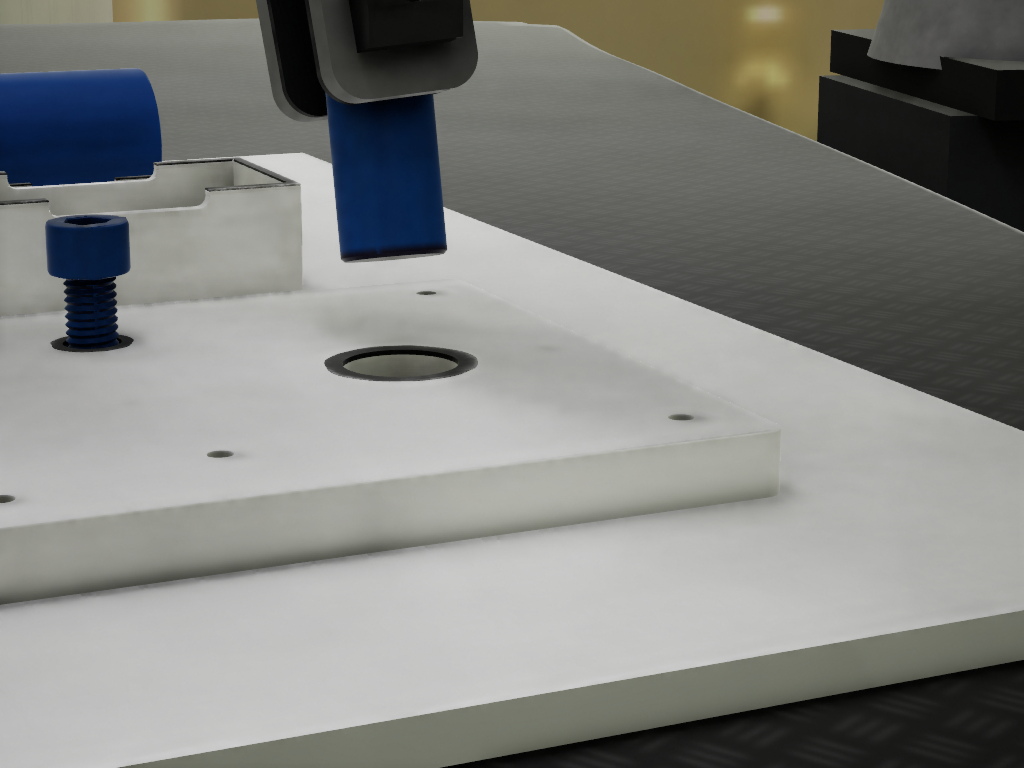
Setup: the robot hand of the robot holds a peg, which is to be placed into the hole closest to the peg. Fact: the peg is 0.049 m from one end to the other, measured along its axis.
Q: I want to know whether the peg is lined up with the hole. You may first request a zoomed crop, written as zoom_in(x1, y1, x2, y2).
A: zoom_in(130, 20, 600, 490)
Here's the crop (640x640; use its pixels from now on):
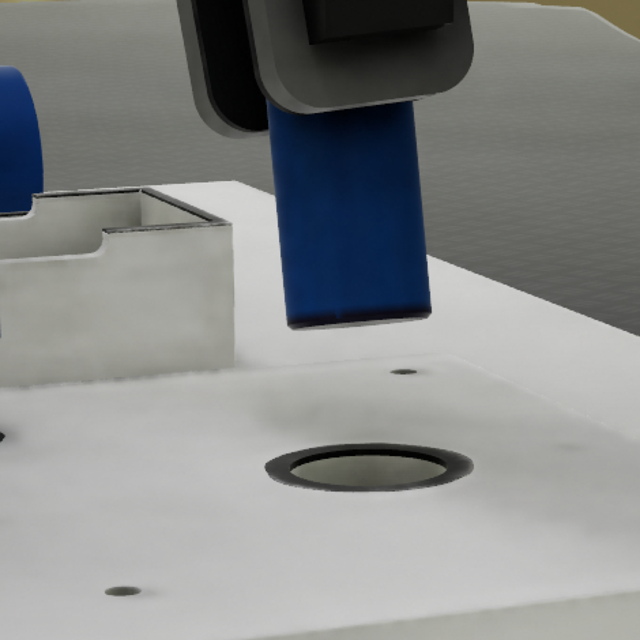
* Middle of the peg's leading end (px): [360, 324]
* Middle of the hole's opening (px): [368, 467]
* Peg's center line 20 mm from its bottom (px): [343, 137]
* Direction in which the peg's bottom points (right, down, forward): [0.09, 1.00, 0.03]
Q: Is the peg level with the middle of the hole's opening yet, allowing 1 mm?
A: No
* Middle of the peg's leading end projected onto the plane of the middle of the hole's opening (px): [361, 463]
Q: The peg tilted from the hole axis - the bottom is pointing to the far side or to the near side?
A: Near side
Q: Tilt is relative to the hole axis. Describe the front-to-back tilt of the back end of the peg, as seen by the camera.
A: Leaning away from the camera
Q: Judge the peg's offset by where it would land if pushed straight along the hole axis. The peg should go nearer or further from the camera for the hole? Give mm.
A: Nearer, 2 mm.
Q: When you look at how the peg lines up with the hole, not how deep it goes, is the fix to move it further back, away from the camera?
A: No
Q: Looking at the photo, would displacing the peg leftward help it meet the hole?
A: No
